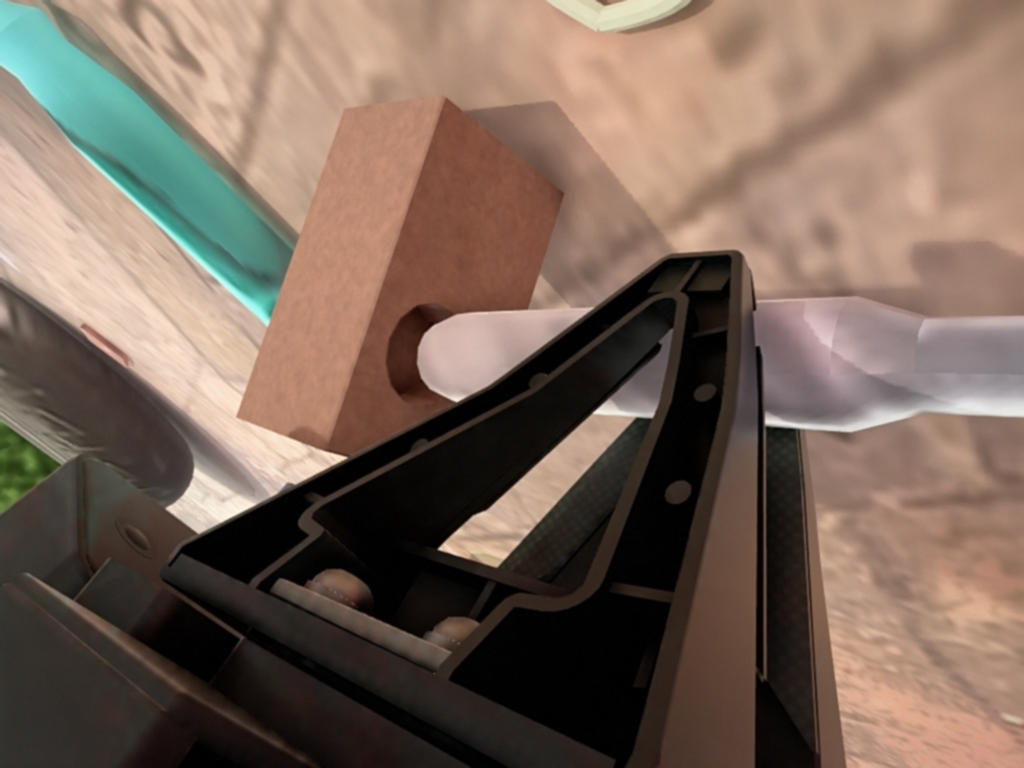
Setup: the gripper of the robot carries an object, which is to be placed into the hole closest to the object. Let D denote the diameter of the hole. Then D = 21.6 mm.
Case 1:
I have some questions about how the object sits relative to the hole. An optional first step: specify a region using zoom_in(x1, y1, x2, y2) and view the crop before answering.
zoom_in(350, 270, 520, 440)
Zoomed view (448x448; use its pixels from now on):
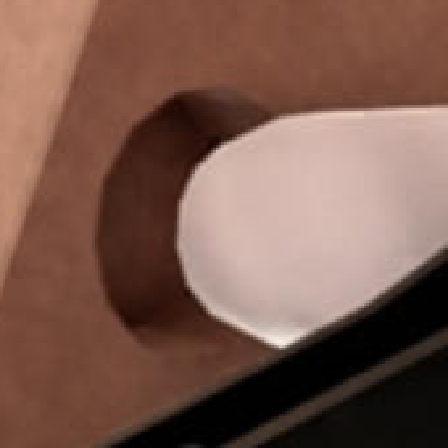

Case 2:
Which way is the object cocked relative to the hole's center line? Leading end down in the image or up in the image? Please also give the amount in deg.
7.4° down

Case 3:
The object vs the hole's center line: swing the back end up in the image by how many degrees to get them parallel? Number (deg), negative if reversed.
-7.4

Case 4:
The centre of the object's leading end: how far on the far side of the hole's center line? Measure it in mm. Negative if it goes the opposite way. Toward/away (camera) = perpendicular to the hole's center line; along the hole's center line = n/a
-0.5
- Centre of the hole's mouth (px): (204, 223)
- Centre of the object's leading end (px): (246, 233)
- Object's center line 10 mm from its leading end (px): (340, 234)
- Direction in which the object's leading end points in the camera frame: [-0.75, -0.03, 0.66]
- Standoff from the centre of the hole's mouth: 5.4 mm
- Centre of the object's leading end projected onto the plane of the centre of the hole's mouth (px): (199, 223)
